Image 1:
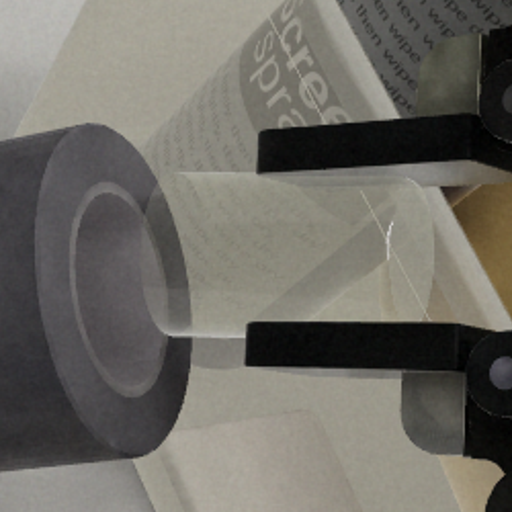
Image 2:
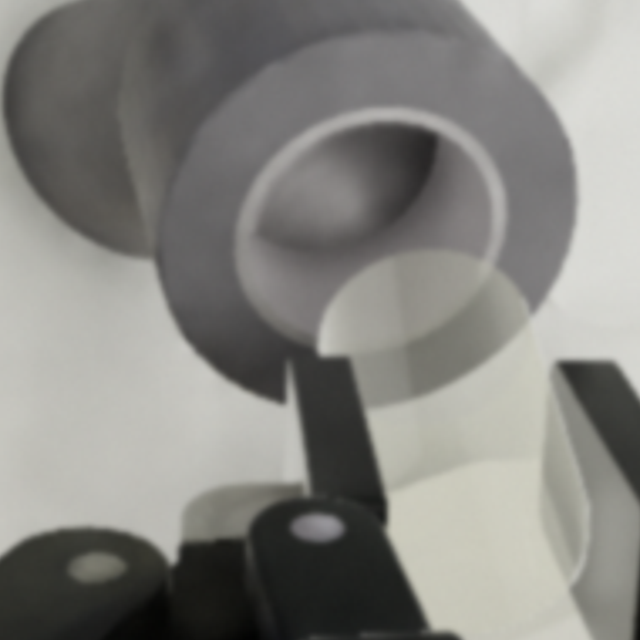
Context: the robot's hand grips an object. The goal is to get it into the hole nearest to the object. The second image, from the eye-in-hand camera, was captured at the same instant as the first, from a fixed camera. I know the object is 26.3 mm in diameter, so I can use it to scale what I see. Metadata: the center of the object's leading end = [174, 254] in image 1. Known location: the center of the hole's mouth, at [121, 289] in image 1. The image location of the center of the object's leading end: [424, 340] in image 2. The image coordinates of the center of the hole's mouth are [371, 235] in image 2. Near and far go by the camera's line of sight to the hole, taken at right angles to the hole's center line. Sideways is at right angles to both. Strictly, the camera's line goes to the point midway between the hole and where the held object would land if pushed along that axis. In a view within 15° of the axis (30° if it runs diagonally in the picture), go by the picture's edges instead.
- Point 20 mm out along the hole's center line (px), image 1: [240, 270]
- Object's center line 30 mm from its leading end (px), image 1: [355, 255]
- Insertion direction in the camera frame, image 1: [-0.85, 0.12, 0.51]
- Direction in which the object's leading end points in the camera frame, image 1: [-0.86, -0.03, 0.51]
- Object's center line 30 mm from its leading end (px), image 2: [460, 498]
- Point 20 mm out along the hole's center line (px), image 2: [418, 322]
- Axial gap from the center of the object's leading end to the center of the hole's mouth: 0.34 cm
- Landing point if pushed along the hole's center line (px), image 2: [417, 326]
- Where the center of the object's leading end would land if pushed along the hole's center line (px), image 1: [156, 257]
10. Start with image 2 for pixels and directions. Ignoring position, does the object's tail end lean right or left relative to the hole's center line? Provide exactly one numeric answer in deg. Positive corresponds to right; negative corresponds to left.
-9
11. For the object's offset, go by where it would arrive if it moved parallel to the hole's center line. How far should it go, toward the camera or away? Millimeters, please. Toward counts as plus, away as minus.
+15.2 mm
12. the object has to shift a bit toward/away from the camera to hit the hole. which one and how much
toward, 15.2 mm
